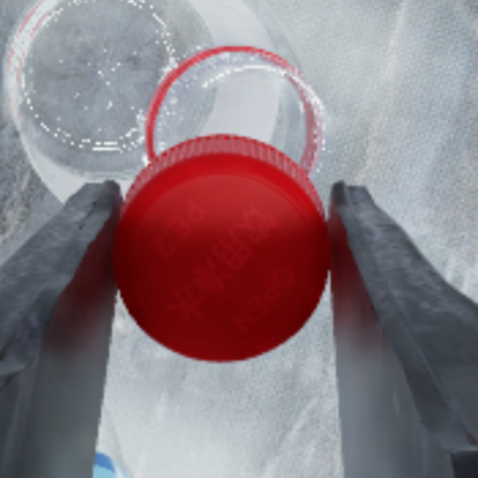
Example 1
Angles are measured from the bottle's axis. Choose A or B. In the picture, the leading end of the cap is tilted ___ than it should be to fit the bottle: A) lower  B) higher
B

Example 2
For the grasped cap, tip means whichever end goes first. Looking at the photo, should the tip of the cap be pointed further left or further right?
It should be pointed further left.

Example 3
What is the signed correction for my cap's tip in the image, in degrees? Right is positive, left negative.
-14°

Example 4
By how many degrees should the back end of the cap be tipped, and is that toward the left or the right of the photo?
14°, toward the right.

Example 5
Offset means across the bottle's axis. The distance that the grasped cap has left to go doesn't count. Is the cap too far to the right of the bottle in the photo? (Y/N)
N

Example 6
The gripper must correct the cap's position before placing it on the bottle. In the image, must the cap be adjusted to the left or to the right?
To the right

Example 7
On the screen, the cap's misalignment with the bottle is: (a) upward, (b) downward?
(b) downward
